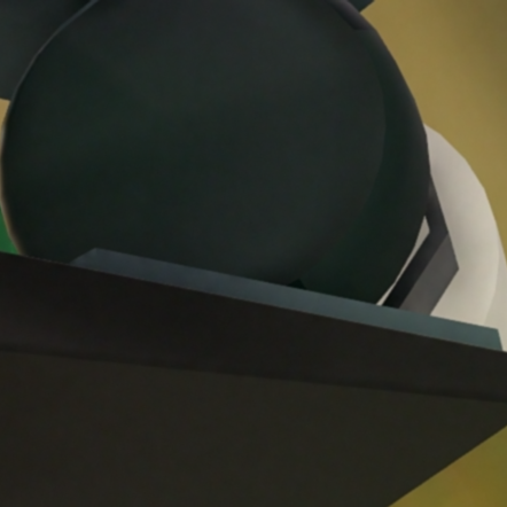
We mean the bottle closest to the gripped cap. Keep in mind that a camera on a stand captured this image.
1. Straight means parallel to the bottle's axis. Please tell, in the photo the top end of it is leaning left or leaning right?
left
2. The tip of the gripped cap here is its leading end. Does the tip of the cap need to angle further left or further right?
Further left
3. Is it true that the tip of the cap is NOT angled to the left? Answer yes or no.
yes
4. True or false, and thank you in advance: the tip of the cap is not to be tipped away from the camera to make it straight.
True
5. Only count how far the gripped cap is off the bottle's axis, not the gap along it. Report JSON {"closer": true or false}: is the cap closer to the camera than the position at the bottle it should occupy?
{"closer": true}
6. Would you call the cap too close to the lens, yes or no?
Yes
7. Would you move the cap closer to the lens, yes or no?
No
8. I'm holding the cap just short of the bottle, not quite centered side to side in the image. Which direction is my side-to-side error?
Leftward.
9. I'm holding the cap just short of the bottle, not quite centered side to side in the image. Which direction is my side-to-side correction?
Rightward.
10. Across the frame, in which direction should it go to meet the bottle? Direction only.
right
